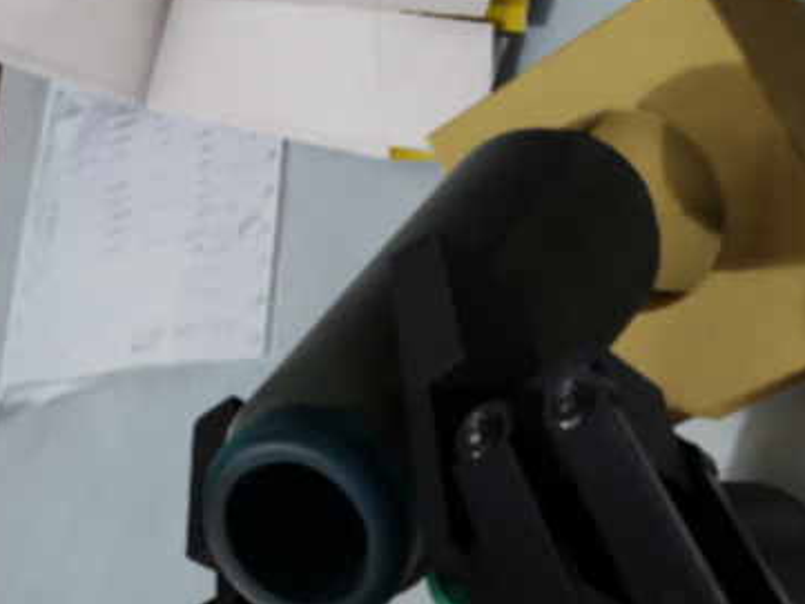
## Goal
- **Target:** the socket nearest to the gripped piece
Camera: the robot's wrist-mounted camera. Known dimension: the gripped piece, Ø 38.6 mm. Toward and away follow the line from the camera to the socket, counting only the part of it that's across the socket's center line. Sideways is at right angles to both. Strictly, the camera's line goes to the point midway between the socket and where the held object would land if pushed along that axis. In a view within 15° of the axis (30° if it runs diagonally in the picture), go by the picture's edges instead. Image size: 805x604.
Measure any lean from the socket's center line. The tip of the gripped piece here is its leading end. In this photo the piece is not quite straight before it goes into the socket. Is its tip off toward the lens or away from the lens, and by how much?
Away from the lens, 5.7°

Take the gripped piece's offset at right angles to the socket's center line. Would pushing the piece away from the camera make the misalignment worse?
No

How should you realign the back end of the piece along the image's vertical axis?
Tilt it up

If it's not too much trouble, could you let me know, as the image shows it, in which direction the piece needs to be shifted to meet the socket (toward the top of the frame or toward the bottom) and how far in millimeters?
Toward the bottom of the frame, 2.1 mm

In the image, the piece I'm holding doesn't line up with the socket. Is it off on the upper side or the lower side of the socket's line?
upper

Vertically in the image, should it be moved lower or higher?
Lower
